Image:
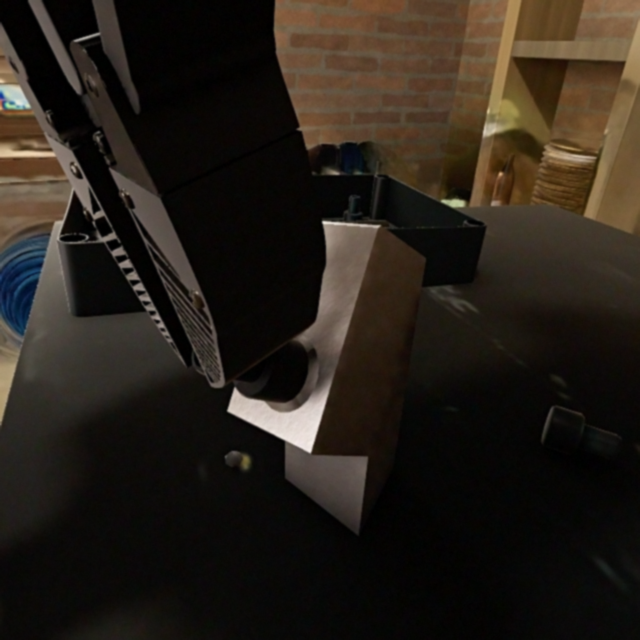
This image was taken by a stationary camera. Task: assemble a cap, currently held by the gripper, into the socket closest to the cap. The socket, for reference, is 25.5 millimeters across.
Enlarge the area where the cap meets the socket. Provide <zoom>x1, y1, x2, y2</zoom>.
<zoom>240, 300, 390, 450</zoom>
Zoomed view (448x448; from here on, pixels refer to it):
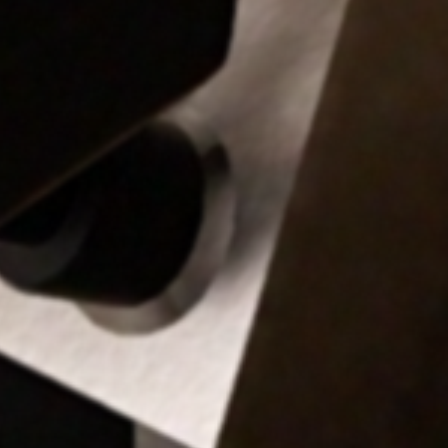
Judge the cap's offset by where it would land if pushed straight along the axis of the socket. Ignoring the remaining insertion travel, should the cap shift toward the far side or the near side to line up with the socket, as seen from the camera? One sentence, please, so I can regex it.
It should shift toward the far side.
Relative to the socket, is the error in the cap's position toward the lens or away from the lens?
Toward the lens
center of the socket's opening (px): (140,215)
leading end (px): (139,210)
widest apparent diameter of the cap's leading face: 198 px
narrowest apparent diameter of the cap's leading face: 134 px
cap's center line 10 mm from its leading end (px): (66,194)
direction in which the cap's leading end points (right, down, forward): [0.67, 0.23, 0.71]
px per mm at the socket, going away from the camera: 6.9
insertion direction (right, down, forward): [0.61, 0.23, 0.76]
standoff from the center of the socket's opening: 4.4 mm
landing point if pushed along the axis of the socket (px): (166,216)
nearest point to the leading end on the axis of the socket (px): (113,209)
